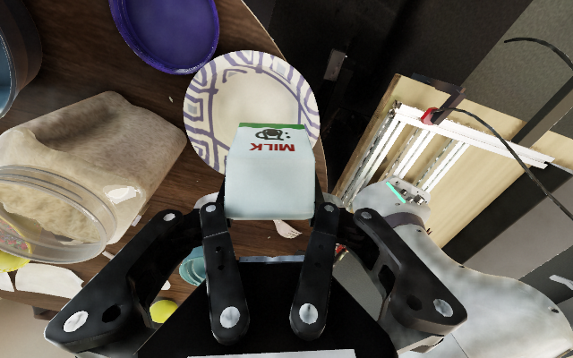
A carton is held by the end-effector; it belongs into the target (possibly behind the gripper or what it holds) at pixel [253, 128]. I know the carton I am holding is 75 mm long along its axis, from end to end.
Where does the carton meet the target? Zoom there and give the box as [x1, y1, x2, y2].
[130, 0, 420, 290]
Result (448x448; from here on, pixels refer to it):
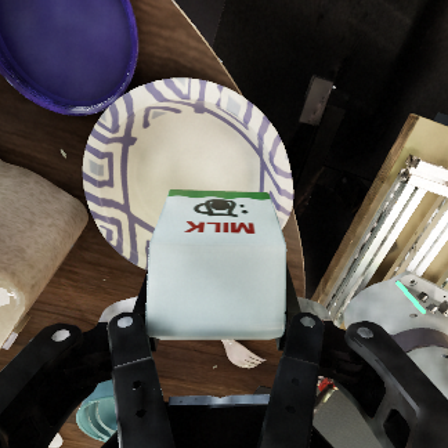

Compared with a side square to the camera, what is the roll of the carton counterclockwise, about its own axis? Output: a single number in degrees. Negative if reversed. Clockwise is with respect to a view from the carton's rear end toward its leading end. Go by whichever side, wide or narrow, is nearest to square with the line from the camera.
-1

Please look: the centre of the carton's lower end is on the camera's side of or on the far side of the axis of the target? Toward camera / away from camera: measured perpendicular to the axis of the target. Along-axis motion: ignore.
Camera's side

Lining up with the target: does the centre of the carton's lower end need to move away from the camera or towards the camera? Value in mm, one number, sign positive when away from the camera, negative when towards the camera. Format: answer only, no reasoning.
+11.0
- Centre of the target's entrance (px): [190, 198]
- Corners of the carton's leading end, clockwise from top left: [169, 187], [269, 191], [260, 271], [175, 269]
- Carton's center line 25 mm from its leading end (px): [218, 257]
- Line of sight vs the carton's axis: 28°

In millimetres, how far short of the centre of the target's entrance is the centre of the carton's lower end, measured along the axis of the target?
Unclear from this far: probably 57 to 83 mm. A closer look would settle it.
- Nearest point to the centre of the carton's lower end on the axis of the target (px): [181, 246]
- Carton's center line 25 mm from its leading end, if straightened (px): [219, 257]
